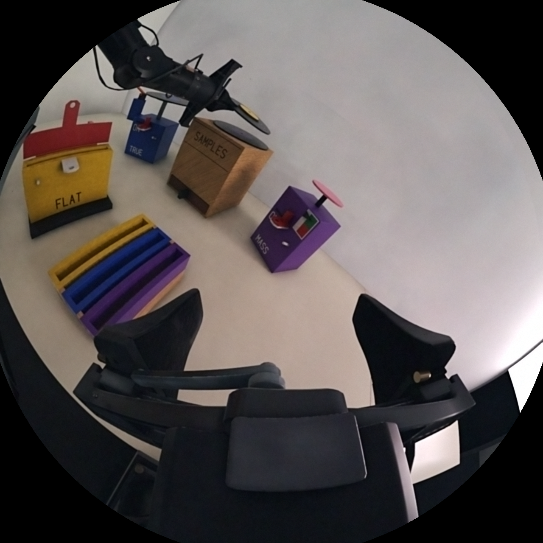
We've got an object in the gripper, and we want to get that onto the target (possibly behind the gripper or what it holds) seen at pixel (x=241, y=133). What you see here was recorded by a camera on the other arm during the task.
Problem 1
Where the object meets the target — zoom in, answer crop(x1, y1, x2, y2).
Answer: crop(170, 60, 300, 190)
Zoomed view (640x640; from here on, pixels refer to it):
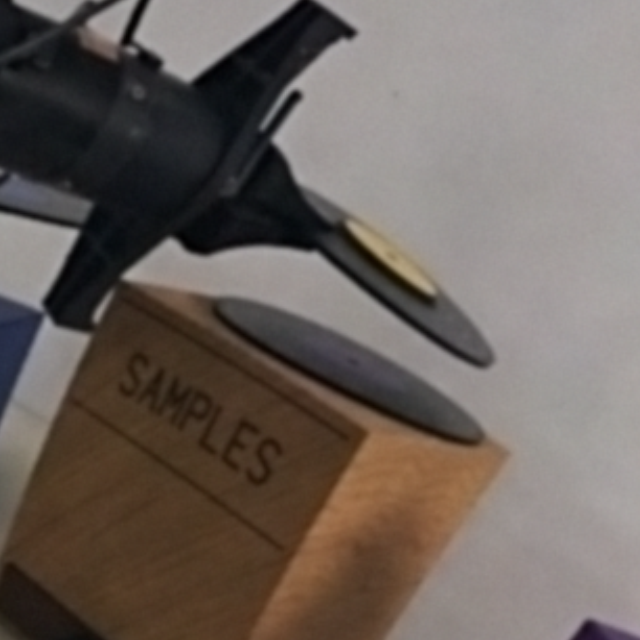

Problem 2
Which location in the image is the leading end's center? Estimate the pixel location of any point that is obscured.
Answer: (379, 269)

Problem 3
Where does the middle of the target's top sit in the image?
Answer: (353, 362)

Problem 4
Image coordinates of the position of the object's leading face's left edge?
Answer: (261, 179)

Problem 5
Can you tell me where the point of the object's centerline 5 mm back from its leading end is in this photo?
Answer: (386, 262)

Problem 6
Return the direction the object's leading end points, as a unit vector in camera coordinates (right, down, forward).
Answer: [-0.71, 0.43, 0.55]

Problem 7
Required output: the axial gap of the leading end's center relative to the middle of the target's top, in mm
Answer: 46.2 mm

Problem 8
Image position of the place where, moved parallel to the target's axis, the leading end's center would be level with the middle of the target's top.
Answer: (330, 345)

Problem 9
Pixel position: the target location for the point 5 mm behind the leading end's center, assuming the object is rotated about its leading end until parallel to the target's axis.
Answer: (384, 261)

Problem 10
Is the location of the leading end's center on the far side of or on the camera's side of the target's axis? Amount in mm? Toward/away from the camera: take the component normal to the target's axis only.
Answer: Can't tell exactly from this view: somewhere between 9.0 mm to the camera's side and 19.0 mm to the far side. A closer look or another angle would help.

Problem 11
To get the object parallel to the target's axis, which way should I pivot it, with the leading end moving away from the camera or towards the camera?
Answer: Towards

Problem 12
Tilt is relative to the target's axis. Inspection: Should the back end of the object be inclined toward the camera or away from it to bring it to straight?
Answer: The back end should be inclined 5° away from the camera.

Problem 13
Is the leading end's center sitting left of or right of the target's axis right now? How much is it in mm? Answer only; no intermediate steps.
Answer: Left, 14.7 mm
